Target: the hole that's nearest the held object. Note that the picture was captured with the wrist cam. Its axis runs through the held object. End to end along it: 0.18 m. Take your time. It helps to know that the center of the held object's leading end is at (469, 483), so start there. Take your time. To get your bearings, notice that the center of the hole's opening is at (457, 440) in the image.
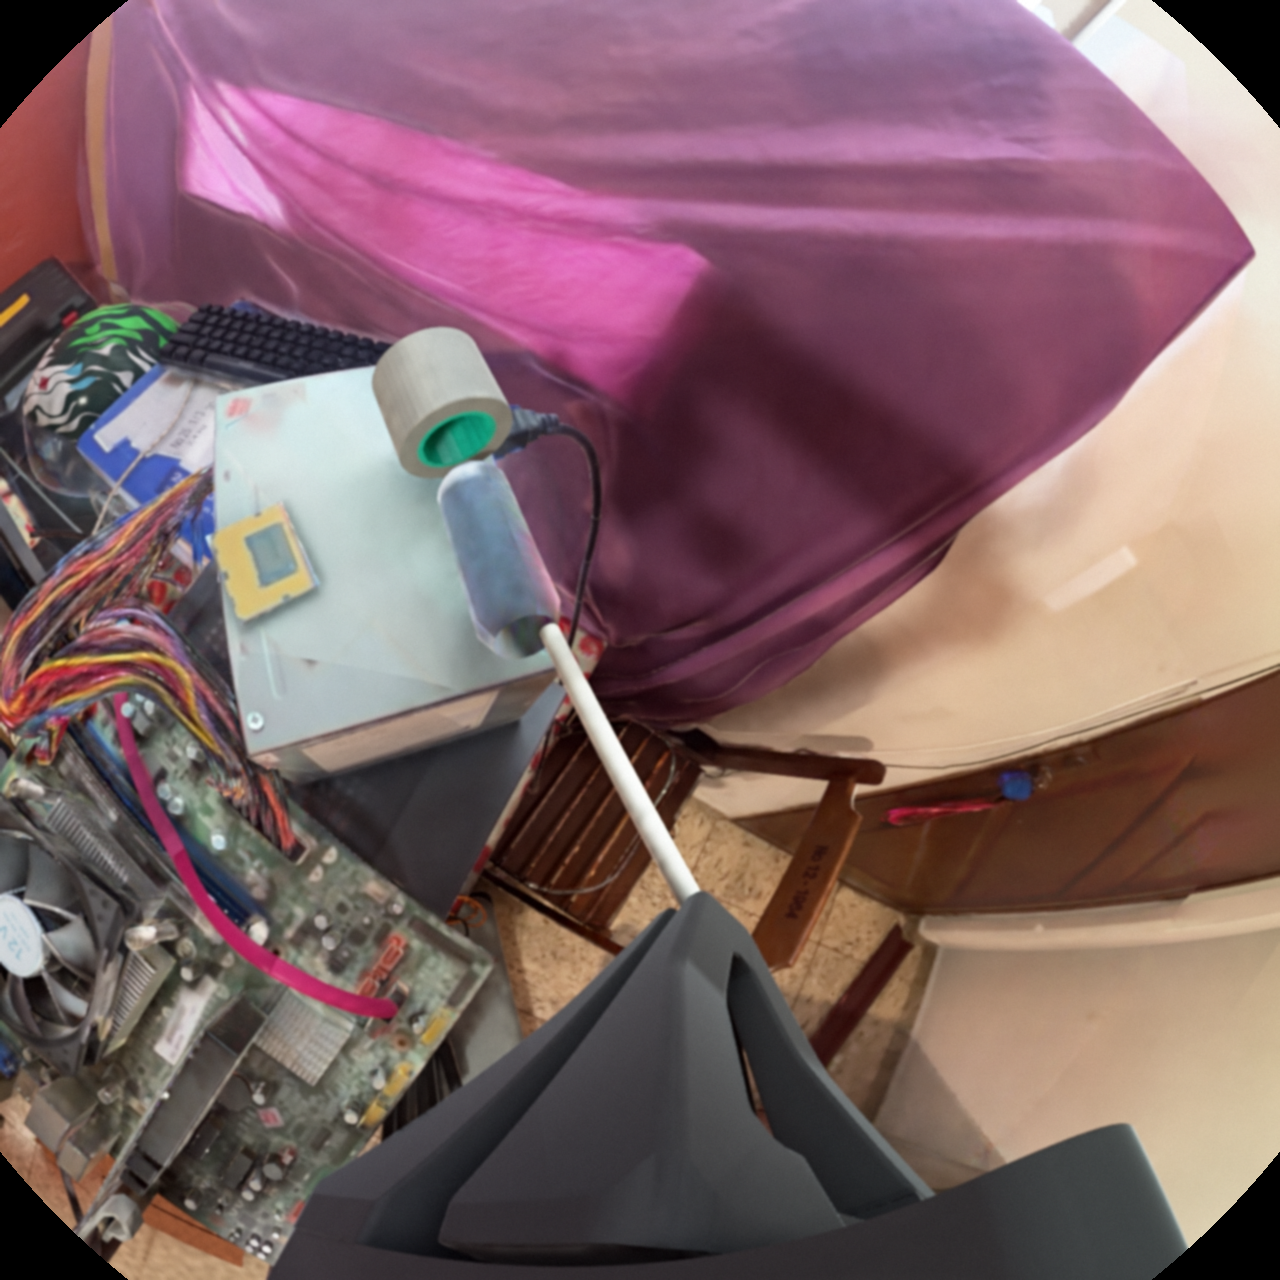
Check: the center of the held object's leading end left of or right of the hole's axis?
Left
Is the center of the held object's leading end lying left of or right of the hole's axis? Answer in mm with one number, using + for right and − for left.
-2
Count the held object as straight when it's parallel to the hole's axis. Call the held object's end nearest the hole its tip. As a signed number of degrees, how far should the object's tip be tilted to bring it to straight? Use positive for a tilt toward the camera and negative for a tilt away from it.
+22°
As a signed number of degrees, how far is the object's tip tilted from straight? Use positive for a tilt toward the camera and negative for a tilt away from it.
-22°
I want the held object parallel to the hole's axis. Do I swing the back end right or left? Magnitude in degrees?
Right, 2°
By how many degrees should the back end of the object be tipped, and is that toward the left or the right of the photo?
2°, toward the right.
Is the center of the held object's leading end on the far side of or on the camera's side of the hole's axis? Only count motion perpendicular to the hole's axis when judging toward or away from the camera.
Far side
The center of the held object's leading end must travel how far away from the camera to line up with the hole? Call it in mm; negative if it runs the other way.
-5
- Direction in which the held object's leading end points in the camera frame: [-0.42, -0.75, 0.51]
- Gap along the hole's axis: 14 mm
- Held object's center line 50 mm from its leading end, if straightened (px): (537, 621)
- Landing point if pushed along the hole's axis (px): (454, 450)
